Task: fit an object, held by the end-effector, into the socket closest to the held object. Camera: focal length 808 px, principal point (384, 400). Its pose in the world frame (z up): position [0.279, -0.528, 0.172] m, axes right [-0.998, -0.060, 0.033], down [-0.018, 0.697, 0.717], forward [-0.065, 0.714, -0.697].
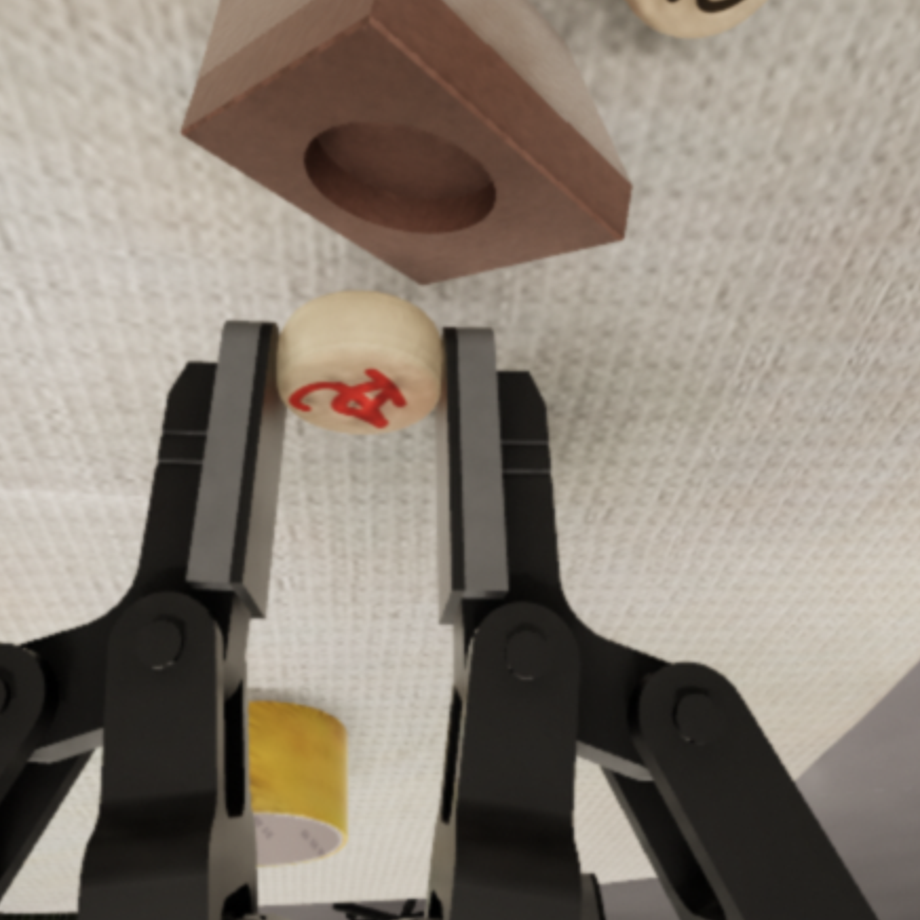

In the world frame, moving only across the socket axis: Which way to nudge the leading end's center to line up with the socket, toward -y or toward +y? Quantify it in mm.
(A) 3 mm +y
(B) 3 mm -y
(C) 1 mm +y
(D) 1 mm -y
B
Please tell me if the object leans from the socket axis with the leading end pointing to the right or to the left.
left
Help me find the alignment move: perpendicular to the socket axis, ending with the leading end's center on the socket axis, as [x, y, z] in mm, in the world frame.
[-0.1, -2.5, 1.5]
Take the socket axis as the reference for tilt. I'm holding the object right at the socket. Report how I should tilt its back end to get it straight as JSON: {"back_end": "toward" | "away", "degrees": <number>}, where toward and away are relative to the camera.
{"back_end": "away", "degrees": 17.4}
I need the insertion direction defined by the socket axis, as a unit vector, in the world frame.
[-0.22, -0.48, -0.85]
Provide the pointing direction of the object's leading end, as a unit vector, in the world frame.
[-0.04, -0.22, -0.98]
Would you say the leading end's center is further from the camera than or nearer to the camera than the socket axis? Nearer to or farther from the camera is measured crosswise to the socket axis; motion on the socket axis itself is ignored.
further
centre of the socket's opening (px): (399, 183)
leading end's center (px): (361, 335)
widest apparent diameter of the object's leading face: 157 px
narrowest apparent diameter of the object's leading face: 94 px
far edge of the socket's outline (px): (388, 227)
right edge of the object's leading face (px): (438, 344)
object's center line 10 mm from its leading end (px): (359, 391)
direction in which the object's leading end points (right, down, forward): [0.02, -0.85, 0.53]
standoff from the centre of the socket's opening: 25 mm
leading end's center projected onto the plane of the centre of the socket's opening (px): (396, 192)
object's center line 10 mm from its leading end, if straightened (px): (346, 397)
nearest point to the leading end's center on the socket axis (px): (363, 329)
